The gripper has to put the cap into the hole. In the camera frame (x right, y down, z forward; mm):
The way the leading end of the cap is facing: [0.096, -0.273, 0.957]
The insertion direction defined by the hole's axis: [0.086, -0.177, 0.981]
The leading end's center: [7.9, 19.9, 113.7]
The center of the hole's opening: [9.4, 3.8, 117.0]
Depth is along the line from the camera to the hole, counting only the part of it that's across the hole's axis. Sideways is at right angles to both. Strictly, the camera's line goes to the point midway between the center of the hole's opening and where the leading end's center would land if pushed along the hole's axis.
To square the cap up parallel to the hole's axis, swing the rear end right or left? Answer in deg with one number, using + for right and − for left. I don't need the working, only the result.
0
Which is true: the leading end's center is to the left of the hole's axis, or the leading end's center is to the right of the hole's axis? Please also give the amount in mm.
left, 0.5 mm
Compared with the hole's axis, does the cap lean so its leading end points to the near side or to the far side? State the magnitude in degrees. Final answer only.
near side, 6 deg
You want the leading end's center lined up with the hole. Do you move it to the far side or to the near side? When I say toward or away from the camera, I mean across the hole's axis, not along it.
near side
